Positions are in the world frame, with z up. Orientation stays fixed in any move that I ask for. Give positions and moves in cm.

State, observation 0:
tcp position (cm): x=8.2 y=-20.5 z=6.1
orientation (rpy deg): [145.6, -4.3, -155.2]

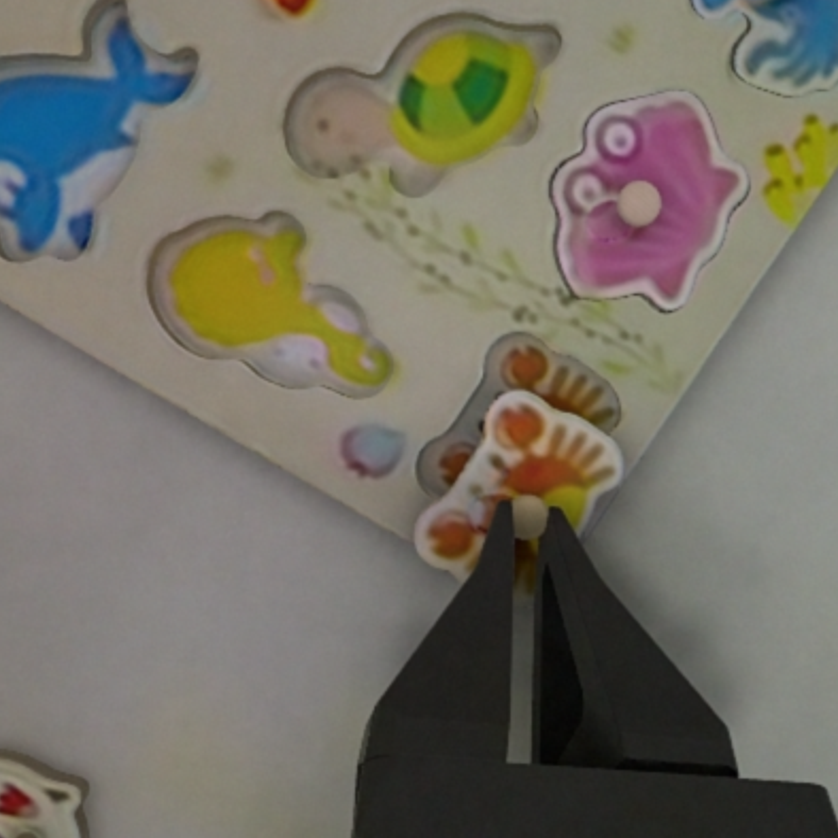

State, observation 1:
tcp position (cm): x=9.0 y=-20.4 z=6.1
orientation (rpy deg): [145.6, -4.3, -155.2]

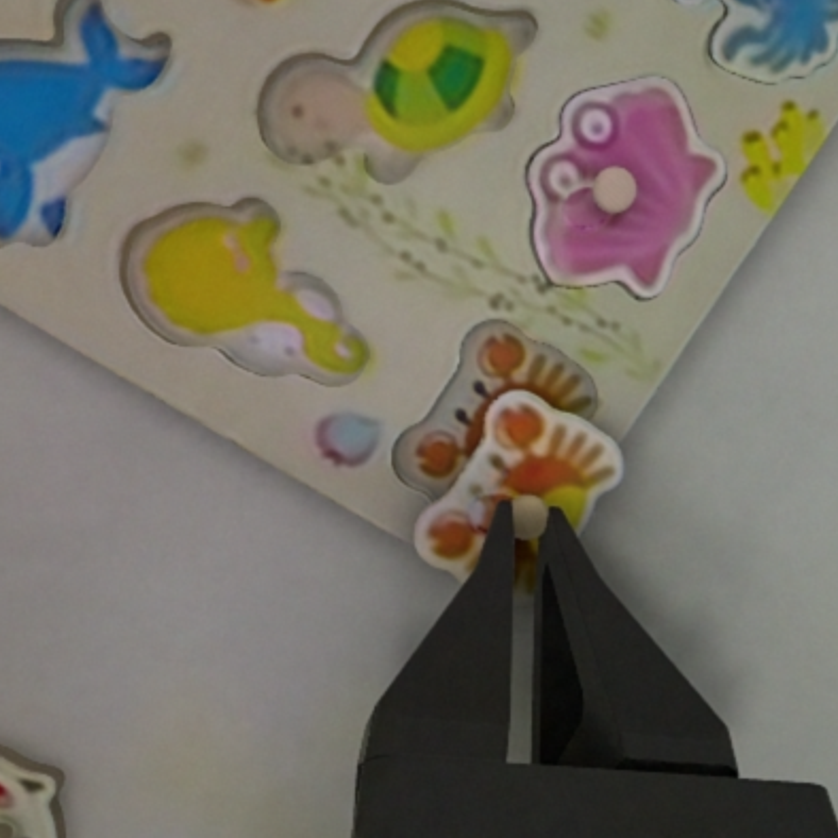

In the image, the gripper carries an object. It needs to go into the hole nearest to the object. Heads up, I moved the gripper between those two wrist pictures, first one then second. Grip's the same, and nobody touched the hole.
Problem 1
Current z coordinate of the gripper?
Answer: 6.1
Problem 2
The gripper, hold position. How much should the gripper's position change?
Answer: x=0.0 y=0.0 z=0.0
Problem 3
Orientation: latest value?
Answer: [145.6, -4.3, -155.2]
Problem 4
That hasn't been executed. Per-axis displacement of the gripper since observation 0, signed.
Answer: x=0.8 y=0.1 z=0.0
